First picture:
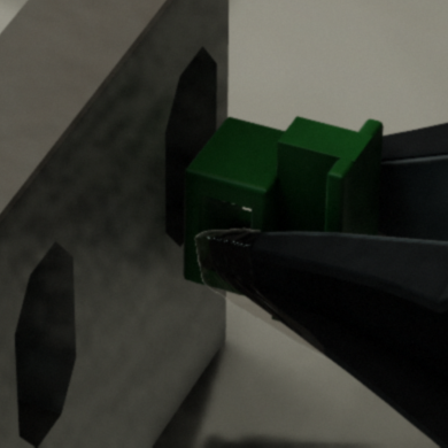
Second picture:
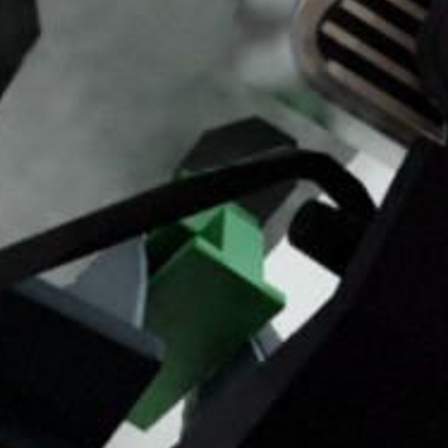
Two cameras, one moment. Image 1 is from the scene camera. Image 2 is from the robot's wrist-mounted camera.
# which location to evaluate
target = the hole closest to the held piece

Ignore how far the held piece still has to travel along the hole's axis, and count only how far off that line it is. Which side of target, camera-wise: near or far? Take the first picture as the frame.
Far.

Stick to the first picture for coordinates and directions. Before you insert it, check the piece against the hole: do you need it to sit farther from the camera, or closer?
Closer

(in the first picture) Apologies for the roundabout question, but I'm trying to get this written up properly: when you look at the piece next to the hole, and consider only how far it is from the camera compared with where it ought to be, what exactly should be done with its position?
Move it closer to the camera

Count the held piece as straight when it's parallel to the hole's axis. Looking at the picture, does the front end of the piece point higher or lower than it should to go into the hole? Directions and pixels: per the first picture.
lower

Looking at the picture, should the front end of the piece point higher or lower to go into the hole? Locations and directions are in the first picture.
higher

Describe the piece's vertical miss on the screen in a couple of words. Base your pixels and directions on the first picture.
Too far down

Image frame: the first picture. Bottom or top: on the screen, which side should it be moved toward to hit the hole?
top

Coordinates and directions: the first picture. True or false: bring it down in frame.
False

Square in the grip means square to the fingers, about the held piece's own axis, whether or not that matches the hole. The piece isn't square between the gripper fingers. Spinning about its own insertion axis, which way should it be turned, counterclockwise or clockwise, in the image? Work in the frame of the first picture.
counterclockwise
